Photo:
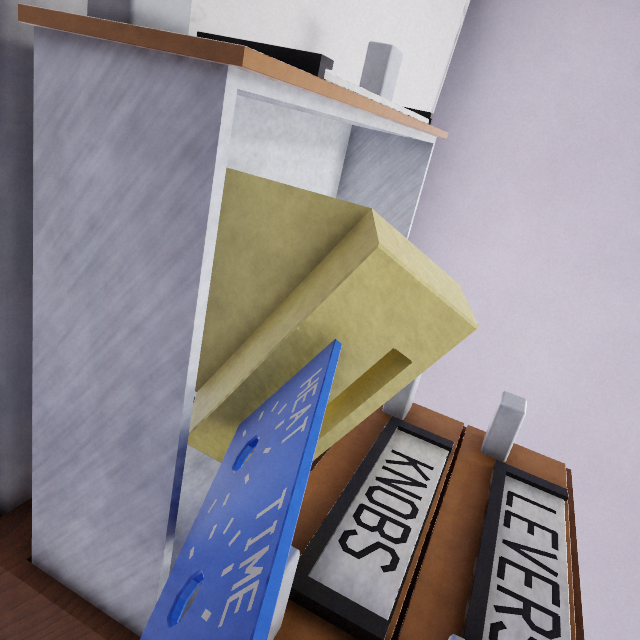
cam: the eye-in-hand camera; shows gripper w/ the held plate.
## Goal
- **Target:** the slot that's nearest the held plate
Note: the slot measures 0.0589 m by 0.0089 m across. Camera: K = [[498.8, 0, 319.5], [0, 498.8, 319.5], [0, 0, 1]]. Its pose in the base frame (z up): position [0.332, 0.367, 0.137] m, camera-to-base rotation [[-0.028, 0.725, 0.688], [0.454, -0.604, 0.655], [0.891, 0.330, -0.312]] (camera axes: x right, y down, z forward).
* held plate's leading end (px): (287, 387)
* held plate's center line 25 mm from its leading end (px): (267, 439)
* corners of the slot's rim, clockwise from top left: (280, 444), (393, 347), (413, 361), (299, 455)
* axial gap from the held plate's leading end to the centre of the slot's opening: 3.2 mm
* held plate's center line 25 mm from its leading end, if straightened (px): (281, 443)
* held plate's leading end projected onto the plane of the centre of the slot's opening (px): (287, 381)
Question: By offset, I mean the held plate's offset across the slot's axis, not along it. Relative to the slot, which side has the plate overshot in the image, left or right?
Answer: Left
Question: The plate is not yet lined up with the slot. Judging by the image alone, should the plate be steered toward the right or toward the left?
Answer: Toward the right
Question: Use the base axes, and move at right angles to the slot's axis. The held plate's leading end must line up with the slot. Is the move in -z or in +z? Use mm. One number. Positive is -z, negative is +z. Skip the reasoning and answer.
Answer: -18.2
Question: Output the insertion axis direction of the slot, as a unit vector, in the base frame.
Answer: [0.19, 0.88, -0.43]
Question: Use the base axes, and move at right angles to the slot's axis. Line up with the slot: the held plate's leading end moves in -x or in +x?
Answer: +x
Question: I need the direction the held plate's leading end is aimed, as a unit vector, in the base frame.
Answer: [0.22, 0.94, -0.27]
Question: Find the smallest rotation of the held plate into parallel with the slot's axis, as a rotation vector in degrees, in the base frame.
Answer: [-9, 2, 1]
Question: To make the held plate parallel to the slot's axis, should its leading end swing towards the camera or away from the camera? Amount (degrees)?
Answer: 2.0° towards
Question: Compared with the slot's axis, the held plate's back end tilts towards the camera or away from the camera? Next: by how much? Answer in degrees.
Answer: 2.0° towards
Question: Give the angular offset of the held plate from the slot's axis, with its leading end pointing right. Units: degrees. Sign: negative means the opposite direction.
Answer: 9.4
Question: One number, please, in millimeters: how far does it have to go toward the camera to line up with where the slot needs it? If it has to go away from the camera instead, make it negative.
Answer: -10.4 mm
